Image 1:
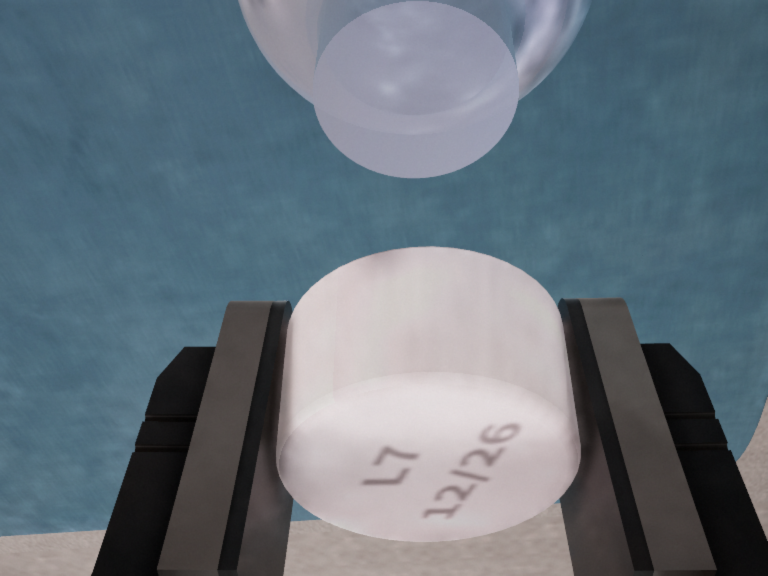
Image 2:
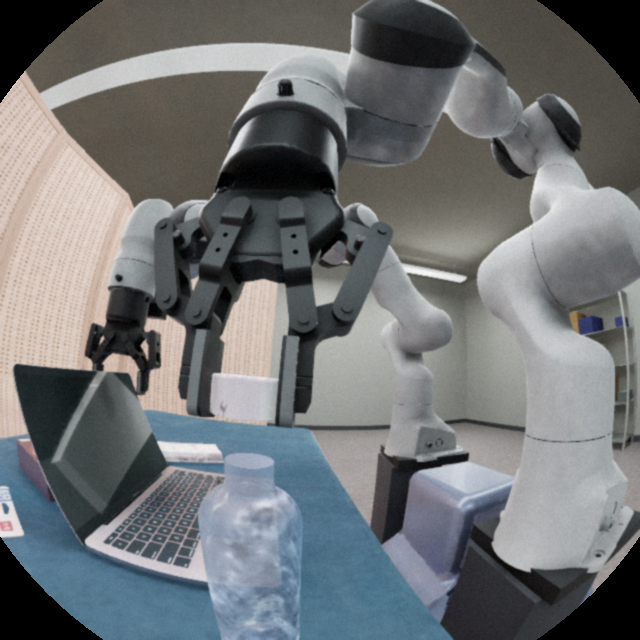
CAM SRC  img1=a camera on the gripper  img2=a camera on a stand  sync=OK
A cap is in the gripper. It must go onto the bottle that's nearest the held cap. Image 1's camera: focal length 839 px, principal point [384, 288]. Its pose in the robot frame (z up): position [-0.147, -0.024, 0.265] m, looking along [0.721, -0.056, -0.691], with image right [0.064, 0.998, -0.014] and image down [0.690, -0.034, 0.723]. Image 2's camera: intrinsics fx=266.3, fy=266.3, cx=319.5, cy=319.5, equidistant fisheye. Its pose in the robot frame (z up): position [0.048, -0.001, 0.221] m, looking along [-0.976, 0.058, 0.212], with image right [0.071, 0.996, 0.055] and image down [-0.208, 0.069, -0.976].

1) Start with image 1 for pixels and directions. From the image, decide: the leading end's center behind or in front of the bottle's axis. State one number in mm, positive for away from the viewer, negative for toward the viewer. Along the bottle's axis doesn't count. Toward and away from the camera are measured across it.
15.6

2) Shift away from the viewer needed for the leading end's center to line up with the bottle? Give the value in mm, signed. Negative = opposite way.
-15.6

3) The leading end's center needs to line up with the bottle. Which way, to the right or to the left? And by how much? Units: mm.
0.3 mm left

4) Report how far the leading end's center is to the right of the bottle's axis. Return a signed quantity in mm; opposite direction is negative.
0.3
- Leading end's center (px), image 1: [424, 343]
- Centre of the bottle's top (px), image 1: [415, 97]
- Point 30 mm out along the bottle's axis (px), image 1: [419, 265]
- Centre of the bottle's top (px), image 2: [249, 460]
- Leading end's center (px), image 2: [245, 414]
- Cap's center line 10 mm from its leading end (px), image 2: [246, 392]
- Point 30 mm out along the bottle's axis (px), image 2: [251, 404]
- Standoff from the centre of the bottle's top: 27.3 mm
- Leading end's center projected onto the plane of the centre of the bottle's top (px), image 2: [243, 470]
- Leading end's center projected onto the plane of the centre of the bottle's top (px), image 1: [420, 193]
